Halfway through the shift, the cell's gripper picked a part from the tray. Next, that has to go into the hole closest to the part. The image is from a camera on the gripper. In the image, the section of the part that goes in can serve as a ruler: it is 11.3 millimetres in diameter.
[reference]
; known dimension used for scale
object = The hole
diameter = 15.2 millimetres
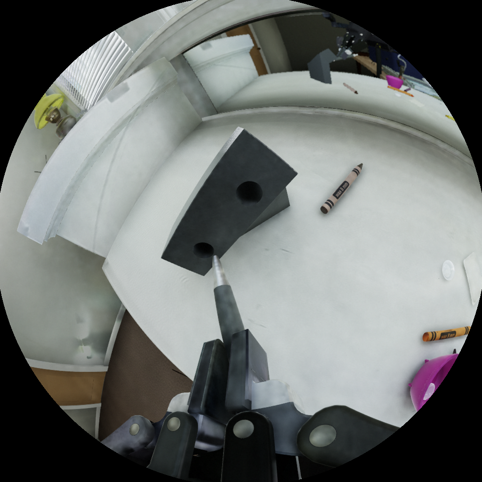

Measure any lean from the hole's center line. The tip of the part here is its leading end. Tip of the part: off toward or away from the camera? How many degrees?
Toward, 5°
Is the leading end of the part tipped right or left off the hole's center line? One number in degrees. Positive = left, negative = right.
11
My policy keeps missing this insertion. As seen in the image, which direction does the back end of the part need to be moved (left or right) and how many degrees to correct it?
Left, 11 degrees
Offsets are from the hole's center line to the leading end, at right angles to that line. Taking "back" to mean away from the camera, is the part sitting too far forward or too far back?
too far forward
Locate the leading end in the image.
(215, 256)
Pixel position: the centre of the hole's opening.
(203, 250)
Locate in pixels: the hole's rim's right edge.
(214, 251)
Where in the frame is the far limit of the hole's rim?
(203, 258)
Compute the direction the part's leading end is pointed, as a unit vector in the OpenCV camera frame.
[-0.26, -0.72, 0.65]
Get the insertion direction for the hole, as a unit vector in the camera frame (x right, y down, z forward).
[-0.08, -0.64, 0.76]
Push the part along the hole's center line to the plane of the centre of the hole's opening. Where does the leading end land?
(215, 246)
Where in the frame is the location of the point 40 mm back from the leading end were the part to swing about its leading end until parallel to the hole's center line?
(214, 314)
